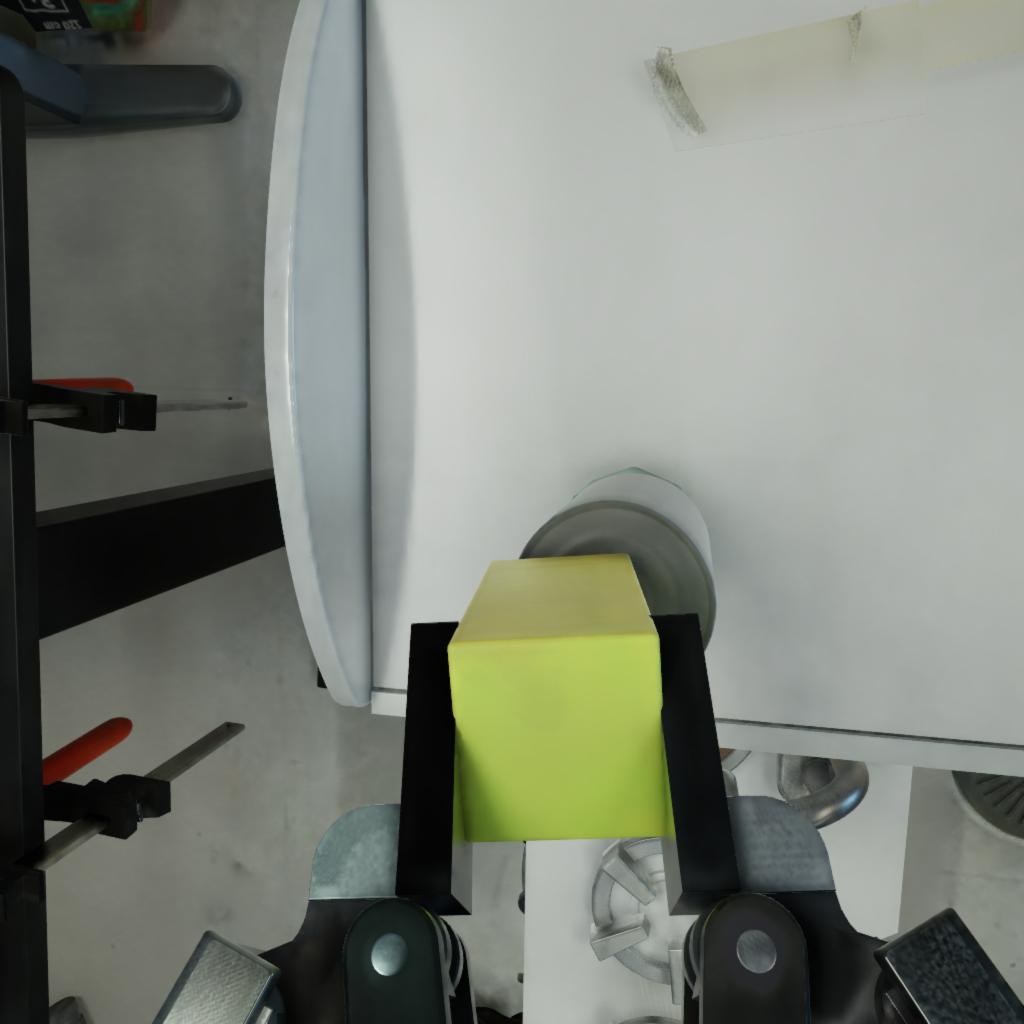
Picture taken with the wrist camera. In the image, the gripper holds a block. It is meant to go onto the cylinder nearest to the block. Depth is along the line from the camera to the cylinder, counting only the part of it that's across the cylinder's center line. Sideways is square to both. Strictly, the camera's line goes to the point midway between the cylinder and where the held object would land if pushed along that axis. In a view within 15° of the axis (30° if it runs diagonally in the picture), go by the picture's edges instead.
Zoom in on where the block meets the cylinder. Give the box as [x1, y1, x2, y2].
[410, 400, 850, 840]
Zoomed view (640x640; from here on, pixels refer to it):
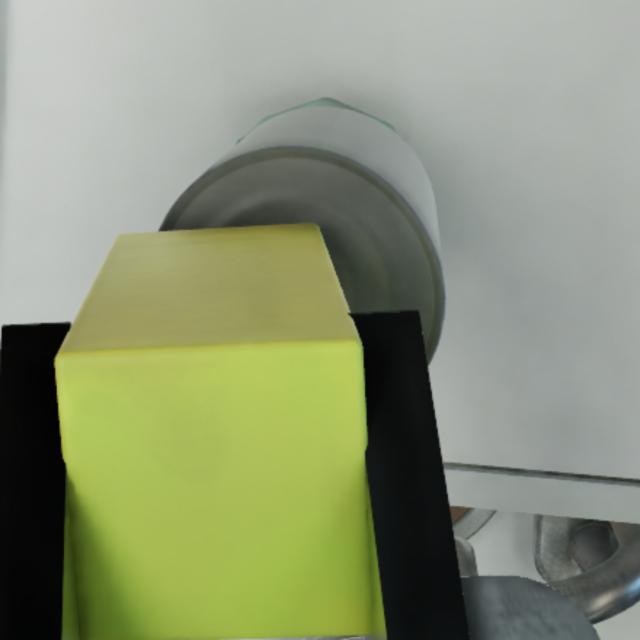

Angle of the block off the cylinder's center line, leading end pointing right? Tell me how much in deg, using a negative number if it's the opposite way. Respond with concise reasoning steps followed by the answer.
Leading end at (222,327)
50 mm back along its center line: (217,457)
If it were straight, that would be at (148,459)
The difference has a component of 61.3 px right
At about 9.75 px/mm, that's 61.3 / 9.75 = 6.3 mm
Its rear end leans asin(6.3 / 50) = 7° that way, so its leading end points left
Answer: -7

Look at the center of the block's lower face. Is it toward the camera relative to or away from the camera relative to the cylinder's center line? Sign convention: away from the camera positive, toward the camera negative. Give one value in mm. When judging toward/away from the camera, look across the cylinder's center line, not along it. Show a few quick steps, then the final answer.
Leading end at (222,327), cylinder at (289,299)
Gap along the axis ≈ 4.7 mm
Pushed straight on, it lands at (227,318)
Its miss has a component of 44.4 px away from the camera
Scale that way ≈ 6.54 px/mm
Offset = 44.4 / 6.54 = 6.8 mm
Answer: +6.8

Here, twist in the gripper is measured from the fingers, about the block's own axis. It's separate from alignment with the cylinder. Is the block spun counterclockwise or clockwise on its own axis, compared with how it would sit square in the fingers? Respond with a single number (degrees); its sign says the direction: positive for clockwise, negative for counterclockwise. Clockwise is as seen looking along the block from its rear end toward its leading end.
0
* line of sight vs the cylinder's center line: 16°
